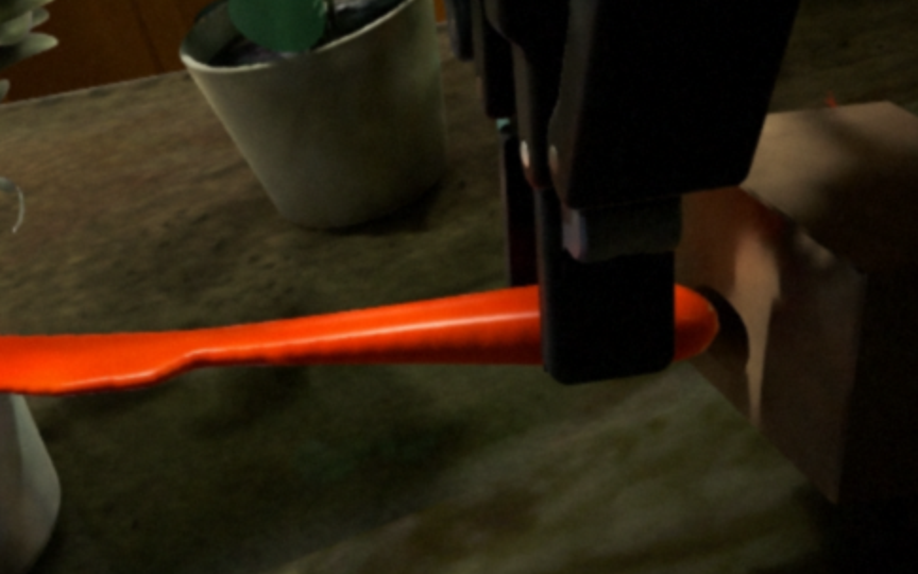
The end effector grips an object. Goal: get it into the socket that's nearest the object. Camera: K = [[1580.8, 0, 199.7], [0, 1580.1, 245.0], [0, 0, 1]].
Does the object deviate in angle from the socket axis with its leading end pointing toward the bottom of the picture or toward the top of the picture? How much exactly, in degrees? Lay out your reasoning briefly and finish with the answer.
Leading end at (714, 317)
50 mm back along its center line: (445, 332)
If it were straight, that would be at (451, 351)
The difference has a component of 19.8 px toward the top of the picture
At about 5.61 px/mm, that's 19.8 / 5.61 = 3.5 mm
Its back end leans asin(3.5 / 50) = 4° that way, so its leading end points toward the bottom of the picture
Answer: down, 4°

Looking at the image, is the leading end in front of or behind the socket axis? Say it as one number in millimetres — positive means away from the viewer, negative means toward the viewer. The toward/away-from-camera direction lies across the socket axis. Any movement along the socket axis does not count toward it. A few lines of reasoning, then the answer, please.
Leading end at (714, 317), socket at (719, 328)
Gap along the axis ≈ 1.9 mm
Pushed straight in, it lands at (724, 316)
Its miss has a component of 7.3 px toward the viewer
Scale that way ≈ 2.53 px/mm
Offset = 7.3 / 2.53 = 2.9 mm
Answer: -2.9

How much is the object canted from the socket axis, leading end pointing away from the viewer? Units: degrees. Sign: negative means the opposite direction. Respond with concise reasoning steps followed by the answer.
If it were straight, the object would be seen about 64° from end-on
It's seen about 68° from end-on
Its back end leans 68 - 64 = 4° away from the viewer, so its leading end points toward the viewer
Answer: -4

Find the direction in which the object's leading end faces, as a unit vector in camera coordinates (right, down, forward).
[1.00, -0.05, 0.08]

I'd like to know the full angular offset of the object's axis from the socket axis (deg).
5°
